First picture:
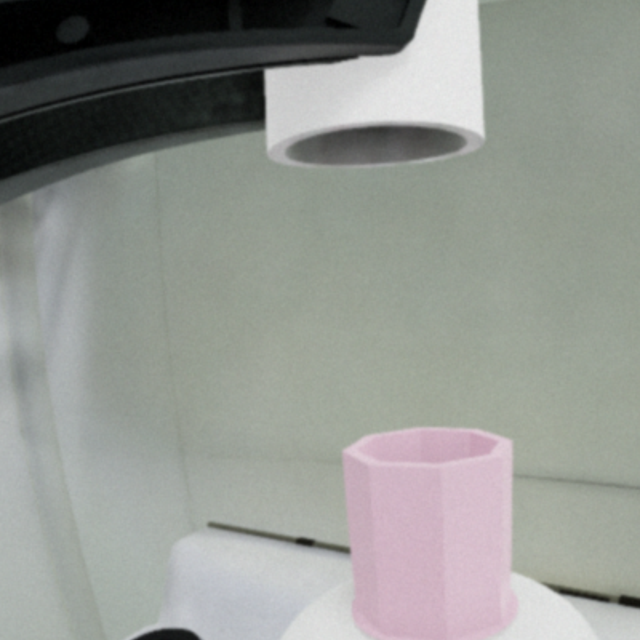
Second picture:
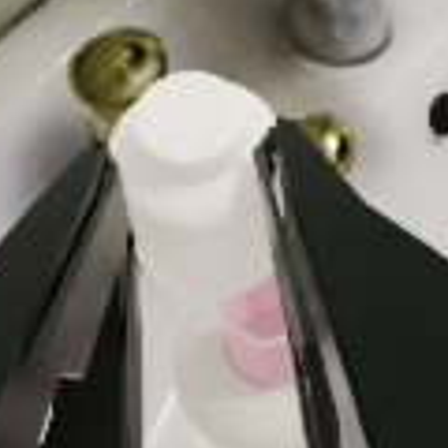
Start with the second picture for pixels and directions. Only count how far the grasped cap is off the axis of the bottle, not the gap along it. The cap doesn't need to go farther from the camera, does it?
Yes, it does.

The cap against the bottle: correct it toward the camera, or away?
away

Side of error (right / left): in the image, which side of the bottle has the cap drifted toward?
Left

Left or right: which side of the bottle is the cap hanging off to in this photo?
left

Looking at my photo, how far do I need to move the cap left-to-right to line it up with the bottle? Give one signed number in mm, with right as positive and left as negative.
+6.5 mm
